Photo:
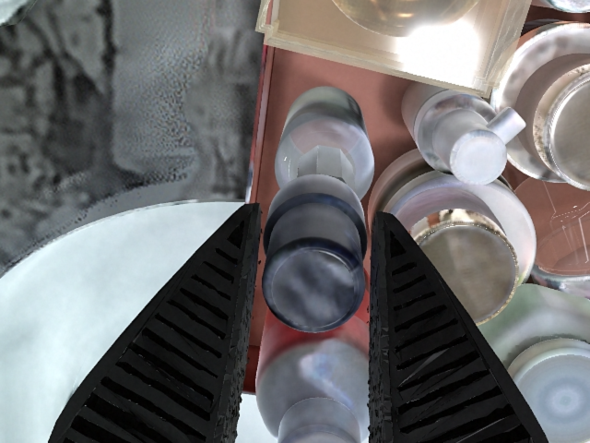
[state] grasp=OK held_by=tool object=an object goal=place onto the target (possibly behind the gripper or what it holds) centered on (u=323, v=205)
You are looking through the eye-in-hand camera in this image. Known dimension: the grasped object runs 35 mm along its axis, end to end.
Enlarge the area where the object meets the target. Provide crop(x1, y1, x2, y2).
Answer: crop(270, 130, 480, 340)
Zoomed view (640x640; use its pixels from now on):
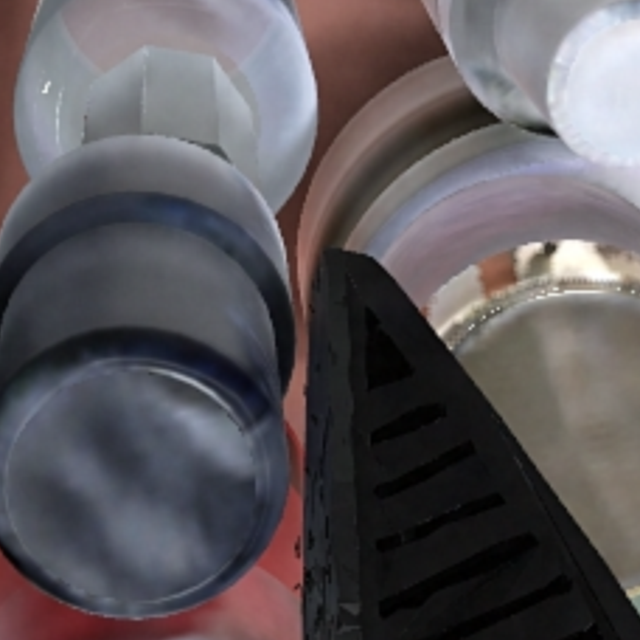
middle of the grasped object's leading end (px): (139, 276)
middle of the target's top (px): (163, 229)
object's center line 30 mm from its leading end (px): (132, 449)
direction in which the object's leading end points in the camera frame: [0.04, -0.34, 0.94]
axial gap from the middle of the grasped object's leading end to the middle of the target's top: 0.020 m
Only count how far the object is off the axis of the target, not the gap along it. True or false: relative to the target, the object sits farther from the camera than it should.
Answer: False
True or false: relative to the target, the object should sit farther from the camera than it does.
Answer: True
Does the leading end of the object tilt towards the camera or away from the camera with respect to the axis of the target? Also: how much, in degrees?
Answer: towards, 1°
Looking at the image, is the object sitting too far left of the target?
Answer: Yes
